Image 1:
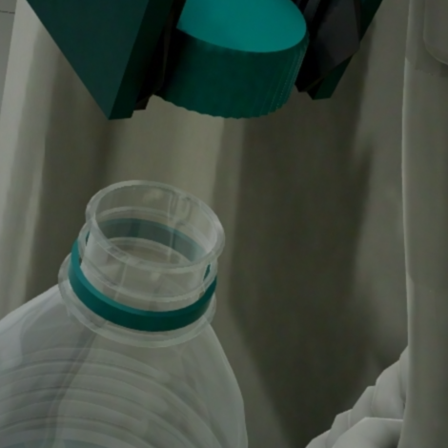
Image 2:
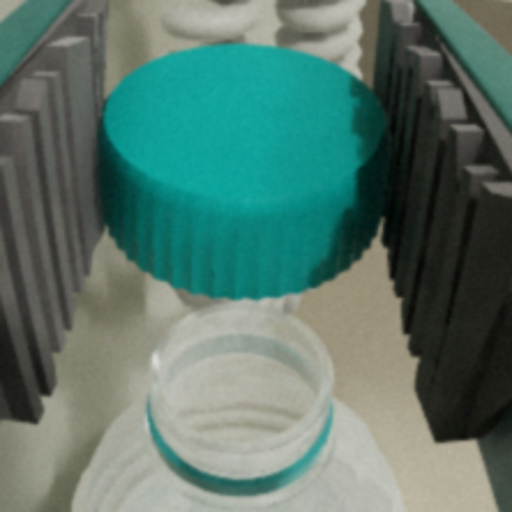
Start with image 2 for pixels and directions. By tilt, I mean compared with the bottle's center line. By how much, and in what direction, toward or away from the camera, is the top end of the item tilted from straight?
3° away from the camera

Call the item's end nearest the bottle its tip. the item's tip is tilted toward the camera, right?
yes
